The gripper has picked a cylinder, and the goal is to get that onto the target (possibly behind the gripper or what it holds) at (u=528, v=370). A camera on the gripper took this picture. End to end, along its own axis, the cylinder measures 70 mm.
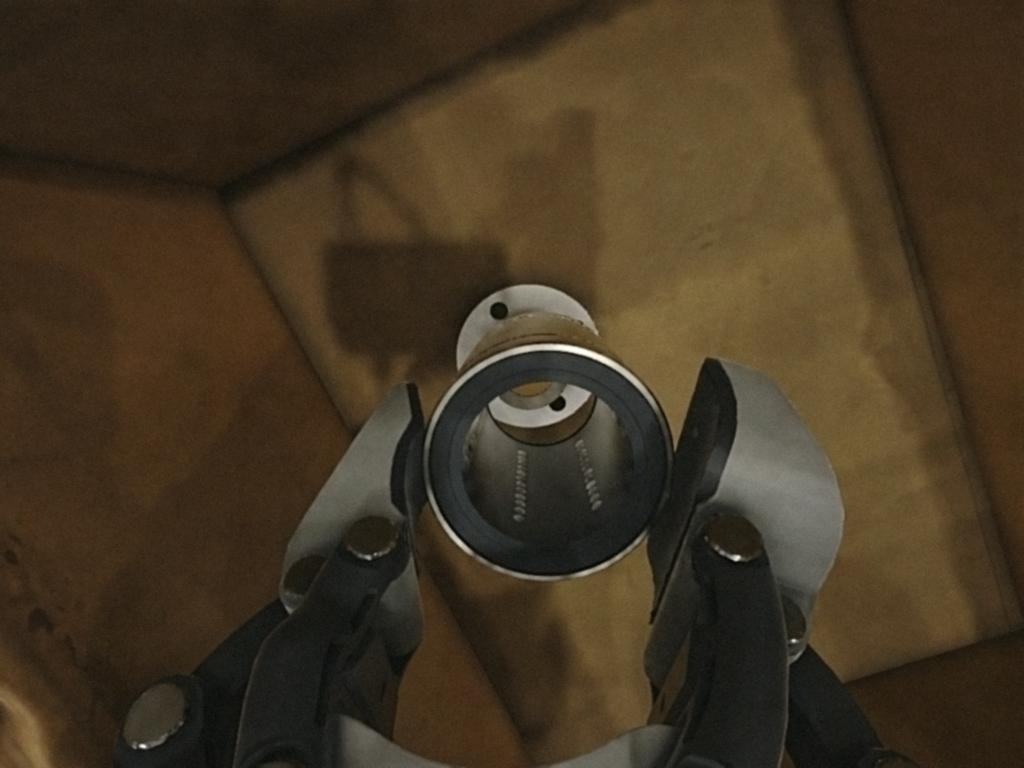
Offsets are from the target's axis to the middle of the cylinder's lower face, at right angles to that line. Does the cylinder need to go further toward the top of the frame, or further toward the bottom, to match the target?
Further toward the top
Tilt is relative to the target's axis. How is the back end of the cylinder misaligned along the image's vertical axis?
Tilted up
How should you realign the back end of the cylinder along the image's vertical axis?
Tilt it down
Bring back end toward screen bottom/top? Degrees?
Toward screen bottom, 3°
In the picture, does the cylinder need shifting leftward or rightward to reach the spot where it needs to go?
It needs shifting leftward.
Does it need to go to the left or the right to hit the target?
left
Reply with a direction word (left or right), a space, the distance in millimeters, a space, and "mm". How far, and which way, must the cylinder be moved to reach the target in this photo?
left 4.2 mm
